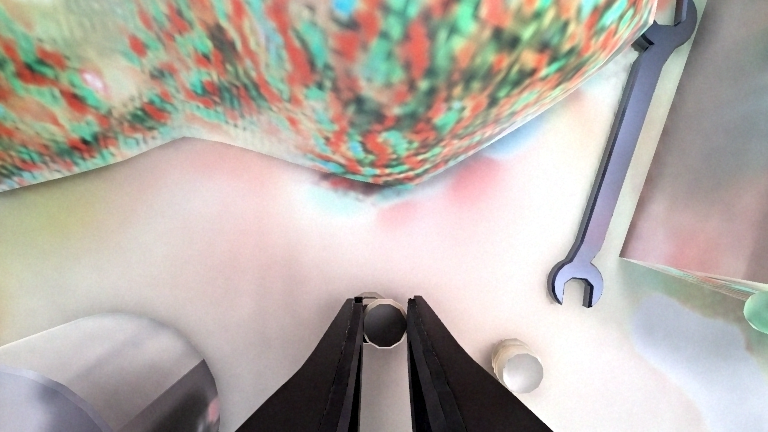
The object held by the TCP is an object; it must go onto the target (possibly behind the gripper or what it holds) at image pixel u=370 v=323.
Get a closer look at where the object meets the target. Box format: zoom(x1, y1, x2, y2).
zoom(320, 260, 450, 390)
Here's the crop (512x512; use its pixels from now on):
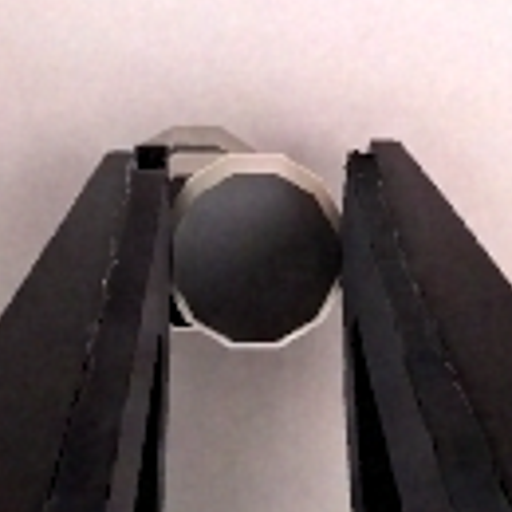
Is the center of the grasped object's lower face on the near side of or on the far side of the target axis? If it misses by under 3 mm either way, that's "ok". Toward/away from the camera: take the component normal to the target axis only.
ok
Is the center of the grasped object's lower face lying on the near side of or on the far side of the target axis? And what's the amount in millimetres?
2 mm to the near side
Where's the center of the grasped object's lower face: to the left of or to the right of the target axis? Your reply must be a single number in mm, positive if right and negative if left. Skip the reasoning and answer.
5
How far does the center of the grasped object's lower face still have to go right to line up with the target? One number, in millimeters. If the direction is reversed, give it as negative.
-5
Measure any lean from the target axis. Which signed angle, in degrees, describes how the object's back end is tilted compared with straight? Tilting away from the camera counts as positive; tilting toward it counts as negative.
-5°
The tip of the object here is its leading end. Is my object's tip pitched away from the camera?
Yes.
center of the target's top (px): [198, 250]
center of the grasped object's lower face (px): [254, 241]
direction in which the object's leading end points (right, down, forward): [-0.02, 0.08, 1.00]
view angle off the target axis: 21 degrees
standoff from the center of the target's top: 3 mm
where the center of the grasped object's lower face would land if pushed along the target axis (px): [253, 229]
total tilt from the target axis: 5 degrees
